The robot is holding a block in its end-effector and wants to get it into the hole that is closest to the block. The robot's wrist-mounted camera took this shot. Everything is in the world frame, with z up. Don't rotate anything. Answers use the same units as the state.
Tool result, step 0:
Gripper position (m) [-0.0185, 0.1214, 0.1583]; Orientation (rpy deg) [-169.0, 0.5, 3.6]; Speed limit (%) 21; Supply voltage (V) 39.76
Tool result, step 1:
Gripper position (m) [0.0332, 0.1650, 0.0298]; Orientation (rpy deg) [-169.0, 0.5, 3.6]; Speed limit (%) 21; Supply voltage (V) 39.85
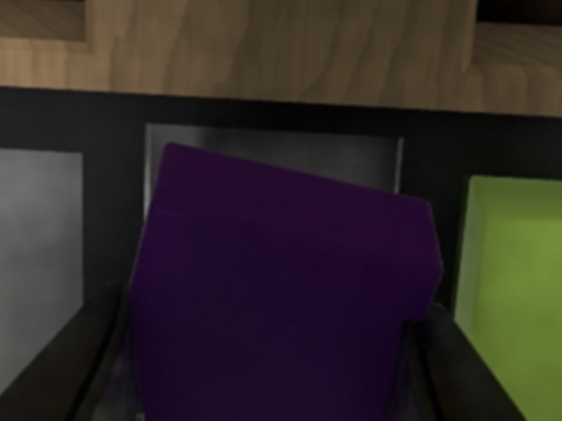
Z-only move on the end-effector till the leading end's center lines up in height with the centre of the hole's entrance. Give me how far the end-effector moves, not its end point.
[0.0000, 0.0000, -0.0139]
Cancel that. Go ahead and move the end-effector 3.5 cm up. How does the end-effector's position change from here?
[0.0000, 0.0000, 0.0350]
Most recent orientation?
[-169.0, 0.5, 3.6]
